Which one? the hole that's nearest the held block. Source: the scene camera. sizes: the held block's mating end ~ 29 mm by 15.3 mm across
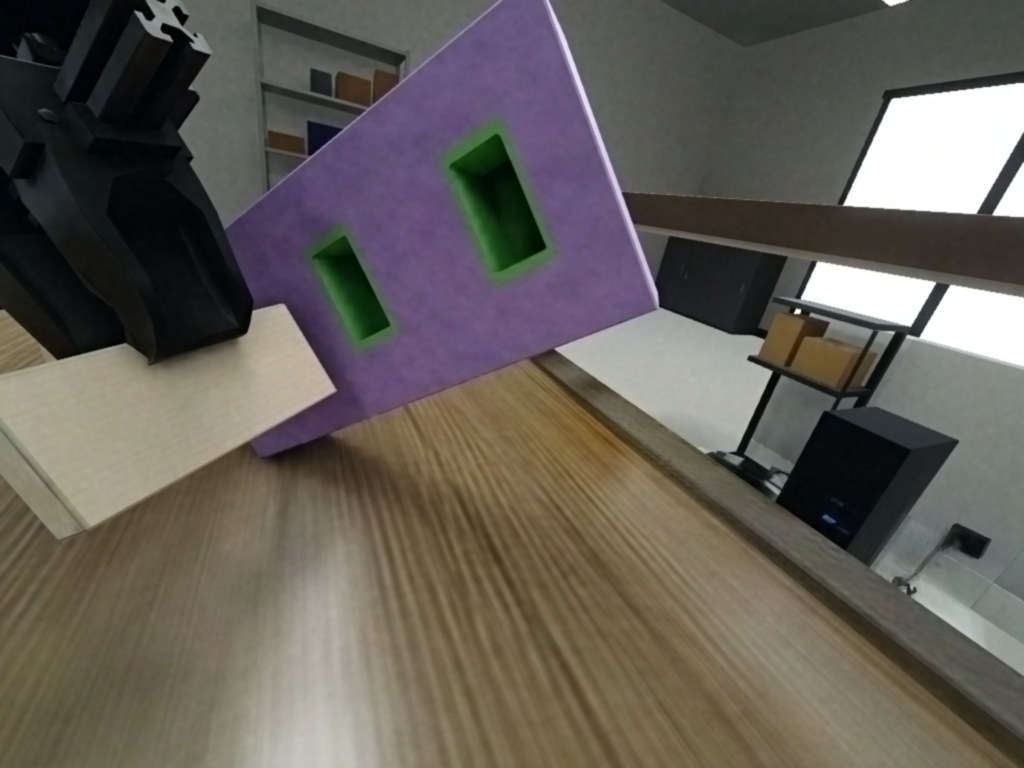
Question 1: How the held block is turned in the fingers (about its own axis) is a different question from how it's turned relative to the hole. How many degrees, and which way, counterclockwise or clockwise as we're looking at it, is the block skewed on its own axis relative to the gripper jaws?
2 degrees clockwise
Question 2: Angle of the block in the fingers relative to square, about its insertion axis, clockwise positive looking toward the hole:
+2°
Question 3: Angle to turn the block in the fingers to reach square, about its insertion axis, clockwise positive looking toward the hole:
-2°
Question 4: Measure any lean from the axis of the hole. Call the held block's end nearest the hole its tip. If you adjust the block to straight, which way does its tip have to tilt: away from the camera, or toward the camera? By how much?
Away from the camera, 2 degrees
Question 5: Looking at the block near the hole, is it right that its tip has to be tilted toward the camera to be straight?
No
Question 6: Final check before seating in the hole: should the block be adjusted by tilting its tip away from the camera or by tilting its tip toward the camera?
It should be adjusted by tilting its tip 2° away from the camera.
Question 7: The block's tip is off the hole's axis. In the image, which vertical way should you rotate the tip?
Down
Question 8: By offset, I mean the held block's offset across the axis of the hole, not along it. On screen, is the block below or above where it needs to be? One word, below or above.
below
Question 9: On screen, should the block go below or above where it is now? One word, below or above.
above
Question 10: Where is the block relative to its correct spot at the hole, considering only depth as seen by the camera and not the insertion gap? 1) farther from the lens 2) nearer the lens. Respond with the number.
1
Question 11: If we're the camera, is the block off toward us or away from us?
away from us
